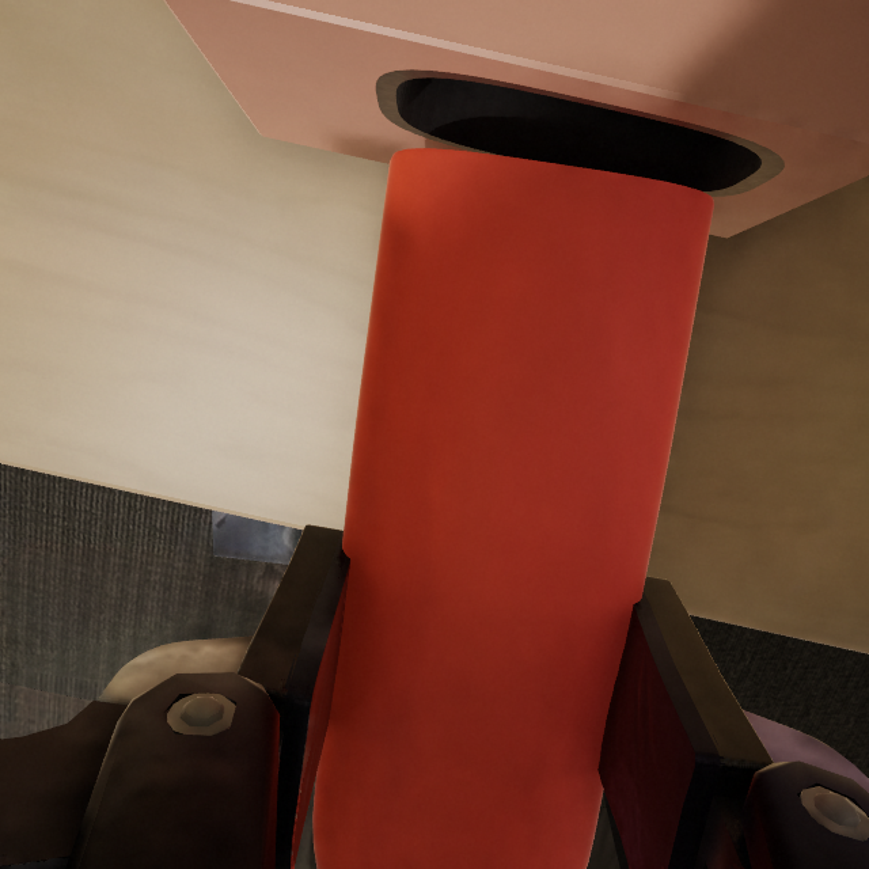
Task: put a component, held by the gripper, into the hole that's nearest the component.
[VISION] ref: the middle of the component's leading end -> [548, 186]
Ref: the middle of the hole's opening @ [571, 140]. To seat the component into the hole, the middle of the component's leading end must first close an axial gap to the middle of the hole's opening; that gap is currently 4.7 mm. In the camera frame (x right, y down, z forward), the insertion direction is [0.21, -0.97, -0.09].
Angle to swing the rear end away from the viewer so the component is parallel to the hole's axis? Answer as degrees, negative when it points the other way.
-1
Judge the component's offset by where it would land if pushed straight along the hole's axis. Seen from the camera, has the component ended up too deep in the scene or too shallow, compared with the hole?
Too deep
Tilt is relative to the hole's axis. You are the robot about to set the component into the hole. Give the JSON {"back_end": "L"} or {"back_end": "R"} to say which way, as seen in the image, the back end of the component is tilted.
{"back_end": "R"}
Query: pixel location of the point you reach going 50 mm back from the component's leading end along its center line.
[489, 565]
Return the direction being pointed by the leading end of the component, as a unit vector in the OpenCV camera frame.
[0.14, -0.99, -0.09]
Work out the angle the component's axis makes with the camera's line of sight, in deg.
75°
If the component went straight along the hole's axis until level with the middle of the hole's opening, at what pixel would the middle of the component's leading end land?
[556, 149]
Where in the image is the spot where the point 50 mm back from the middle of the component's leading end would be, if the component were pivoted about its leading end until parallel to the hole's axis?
[465, 561]
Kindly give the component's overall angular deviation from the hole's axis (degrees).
4°
